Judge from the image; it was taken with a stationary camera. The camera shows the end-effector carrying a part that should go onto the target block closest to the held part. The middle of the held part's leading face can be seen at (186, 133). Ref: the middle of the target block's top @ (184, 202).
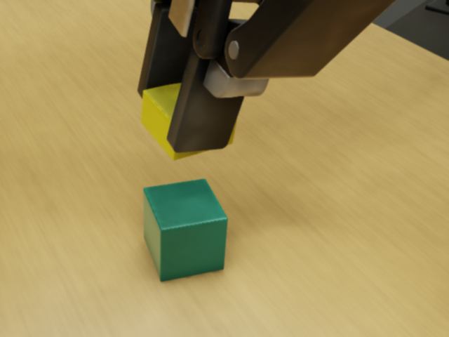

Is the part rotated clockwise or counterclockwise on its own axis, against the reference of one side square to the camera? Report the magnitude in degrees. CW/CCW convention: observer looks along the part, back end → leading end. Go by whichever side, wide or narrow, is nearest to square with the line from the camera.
35 degrees counterclockwise
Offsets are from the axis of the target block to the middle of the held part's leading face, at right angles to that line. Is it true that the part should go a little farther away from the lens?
No
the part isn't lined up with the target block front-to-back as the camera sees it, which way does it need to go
forward, toward the camera
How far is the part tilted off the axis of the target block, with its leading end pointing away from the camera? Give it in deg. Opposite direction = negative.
6
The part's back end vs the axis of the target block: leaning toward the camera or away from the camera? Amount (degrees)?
6 degrees toward
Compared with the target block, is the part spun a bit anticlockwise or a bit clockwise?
anticlockwise
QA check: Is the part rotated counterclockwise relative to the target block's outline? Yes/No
Yes
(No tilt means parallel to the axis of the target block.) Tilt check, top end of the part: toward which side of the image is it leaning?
Right
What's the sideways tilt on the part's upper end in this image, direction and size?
Right, 4°
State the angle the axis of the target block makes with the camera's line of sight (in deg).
53
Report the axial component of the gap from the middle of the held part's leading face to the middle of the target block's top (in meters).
0.0308
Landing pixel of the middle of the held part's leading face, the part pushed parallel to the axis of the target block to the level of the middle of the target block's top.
(184, 198)
